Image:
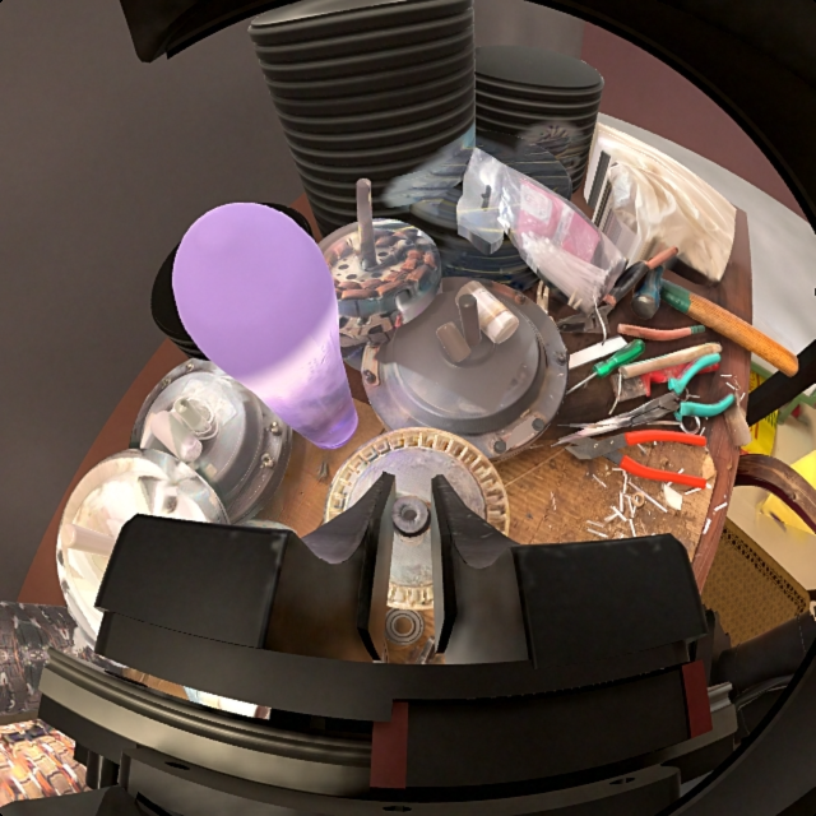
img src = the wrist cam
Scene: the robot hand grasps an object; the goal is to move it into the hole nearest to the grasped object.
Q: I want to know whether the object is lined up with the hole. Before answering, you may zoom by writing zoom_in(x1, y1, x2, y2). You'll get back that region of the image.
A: zoom_in(340, 470, 500, 630)
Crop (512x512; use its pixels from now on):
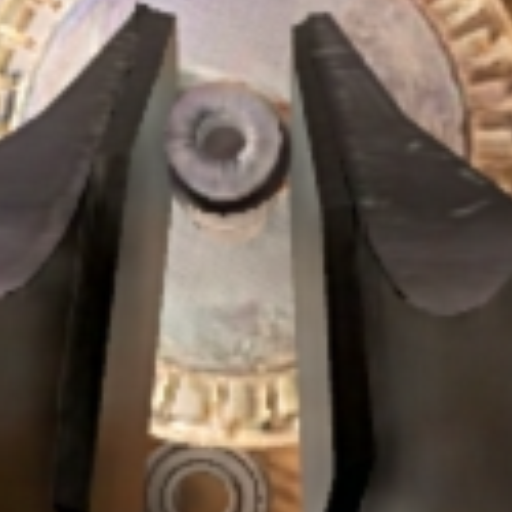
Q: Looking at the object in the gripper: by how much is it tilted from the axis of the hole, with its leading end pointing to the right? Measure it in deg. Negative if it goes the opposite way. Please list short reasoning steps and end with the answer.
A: Leading end at [231, 208]
50 mm back along its center line: [228, 187]
If it were straight, that would be at [202, 183]
The difference has a component of 26.0 px to the right
At about 6.48 px/mm, that's 26.0 / 6.48 = 4.0 mm
Its back end leans asin(4.0 / 50) = 5° that way, so its leading end points to the left
=> -5
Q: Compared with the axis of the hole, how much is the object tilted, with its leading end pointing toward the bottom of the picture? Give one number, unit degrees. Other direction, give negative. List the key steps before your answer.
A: Leading end at [231, 208]
50 mm back along its center line: [228, 187]
If it were straight, that would be at [202, 183]
The difference has a component of 4.3 px toward the bottom of the picture
At about 6.38 px/mm, that's 4.3 / 6.38 = 0.7 mm
Its back end leans asin(0.7 / 50) = 1° that way, so its leading end points toward the top of the picture
=> -1
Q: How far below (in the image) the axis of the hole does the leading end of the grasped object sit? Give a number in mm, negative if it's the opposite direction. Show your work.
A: Leading end at [231, 208], hole at [238, 145]
Gap along the axis ≈ 18.0 mm
Pushed straight in, it lands at [238, 215]
Its miss has a component of 69.3 px toward the bottom of the picture
Scale that way ≈ 4.75 px/mm
Offset = 69.3 / 4.75 = 14.6 mm
=> 14.6
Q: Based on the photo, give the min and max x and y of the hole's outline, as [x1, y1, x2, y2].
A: [173, 81, 304, 210]
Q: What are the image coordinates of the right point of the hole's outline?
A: [305, 144]
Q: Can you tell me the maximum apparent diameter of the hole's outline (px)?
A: 132
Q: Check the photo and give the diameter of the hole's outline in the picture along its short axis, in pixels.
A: 128
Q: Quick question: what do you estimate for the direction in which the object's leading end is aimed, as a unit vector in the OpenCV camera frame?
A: [0.02, 0.38, 0.93]
